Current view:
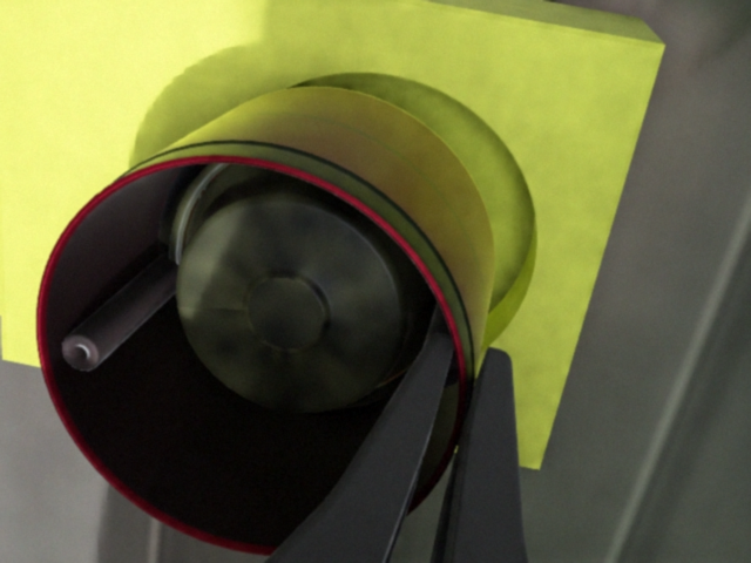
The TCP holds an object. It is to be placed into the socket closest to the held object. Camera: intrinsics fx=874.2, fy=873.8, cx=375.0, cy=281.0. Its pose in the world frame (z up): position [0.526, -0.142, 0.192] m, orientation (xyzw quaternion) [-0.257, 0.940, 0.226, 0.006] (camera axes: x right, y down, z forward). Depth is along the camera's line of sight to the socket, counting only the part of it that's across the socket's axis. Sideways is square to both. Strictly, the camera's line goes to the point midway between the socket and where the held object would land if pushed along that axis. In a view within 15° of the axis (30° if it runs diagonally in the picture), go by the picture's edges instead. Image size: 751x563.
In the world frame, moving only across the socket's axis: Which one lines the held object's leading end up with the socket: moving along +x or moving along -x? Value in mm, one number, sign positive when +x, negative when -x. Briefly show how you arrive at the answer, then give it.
Move right ≈ 6.1 mm, along [-0.99, -0.14, 0.00]
Move to the far side ≈ -3.1 mm, along [-0.14, 0.99, 0.00]
x: 6.1 × -0.99 + -3.1 × -0.14 = -5.6 mm
Answer: -5.6
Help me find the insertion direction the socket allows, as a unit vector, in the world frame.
[0.00, 0.00, -1.00]
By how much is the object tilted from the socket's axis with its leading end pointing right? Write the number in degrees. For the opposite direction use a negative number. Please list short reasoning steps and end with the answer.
Leading end at x=327, y=253
50 mm back along its center line: x=243, y=373
If it were straight, that would be at x=266, y=388
The difference has a component of 27.3 px left
At about 6.88 px/mm, that's 27.3 / 6.88 = 4.0 mm
Its tail end leans asin(4.0 / 50) = 5° that way, so its leading end points right
Answer: 5
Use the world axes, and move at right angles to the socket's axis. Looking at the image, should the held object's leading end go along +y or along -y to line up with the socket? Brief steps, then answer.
Move right ≈ 6.1 mm, along [-0.99, -0.14, 0.00]
Move to the far side ≈ -3.1 mm, along [-0.14, 0.99, 0.00]
y: 6.1 × -0.14 + -3.1 × 0.99 = -3.9 mm
Answer: -y
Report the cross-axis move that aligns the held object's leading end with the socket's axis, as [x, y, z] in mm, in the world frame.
[-5.7, -3.9, 0.0]
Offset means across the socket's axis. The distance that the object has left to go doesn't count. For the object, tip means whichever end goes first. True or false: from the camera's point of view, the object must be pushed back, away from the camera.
False
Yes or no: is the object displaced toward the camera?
No
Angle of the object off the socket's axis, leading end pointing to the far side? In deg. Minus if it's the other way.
1
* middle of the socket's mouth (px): x=365, y=242
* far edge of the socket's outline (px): x=310, y=373
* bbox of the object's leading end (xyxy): [170, 86, 494, 399]
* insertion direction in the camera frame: [0.13, -0.42, 0.90]
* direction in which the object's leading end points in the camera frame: [0.20, -0.38, 0.91]
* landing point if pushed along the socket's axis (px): x=332, y=243
